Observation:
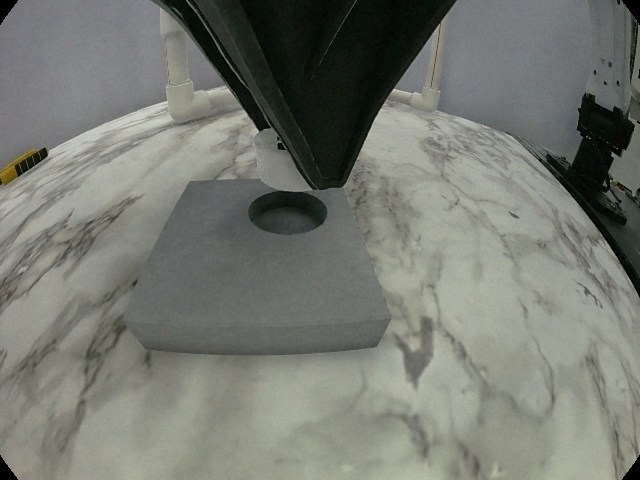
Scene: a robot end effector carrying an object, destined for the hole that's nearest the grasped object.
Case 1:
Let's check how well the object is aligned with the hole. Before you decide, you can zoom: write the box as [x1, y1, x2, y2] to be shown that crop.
[180, 110, 370, 300]
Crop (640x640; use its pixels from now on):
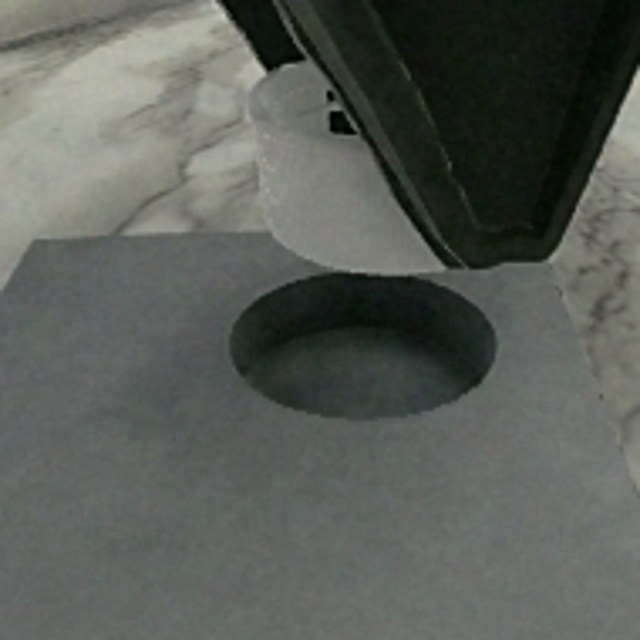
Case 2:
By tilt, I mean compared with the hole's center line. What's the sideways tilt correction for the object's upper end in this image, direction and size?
Right, 3°
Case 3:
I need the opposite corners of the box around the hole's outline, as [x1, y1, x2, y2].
[229, 271, 497, 419]
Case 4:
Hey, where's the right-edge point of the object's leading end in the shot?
(532, 209)
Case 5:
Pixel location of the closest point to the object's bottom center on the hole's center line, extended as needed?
(365, 218)
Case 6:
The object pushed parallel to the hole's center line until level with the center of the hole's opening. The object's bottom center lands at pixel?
(394, 327)
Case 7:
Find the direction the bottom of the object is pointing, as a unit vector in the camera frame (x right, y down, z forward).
[-0.03, 0.74, 0.67]
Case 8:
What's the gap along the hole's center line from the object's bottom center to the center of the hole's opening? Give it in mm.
15.5 mm
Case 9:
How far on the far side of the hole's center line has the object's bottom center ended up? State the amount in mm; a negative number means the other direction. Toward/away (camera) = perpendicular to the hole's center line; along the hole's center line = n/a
2.1
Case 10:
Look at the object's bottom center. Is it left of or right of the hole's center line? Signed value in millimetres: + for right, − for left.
3.7
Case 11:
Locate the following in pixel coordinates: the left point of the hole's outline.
(230, 334)
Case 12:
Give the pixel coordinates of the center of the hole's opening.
(363, 336)
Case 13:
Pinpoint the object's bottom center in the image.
(399, 210)
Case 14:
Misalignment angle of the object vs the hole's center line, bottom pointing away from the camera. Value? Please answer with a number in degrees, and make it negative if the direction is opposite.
2
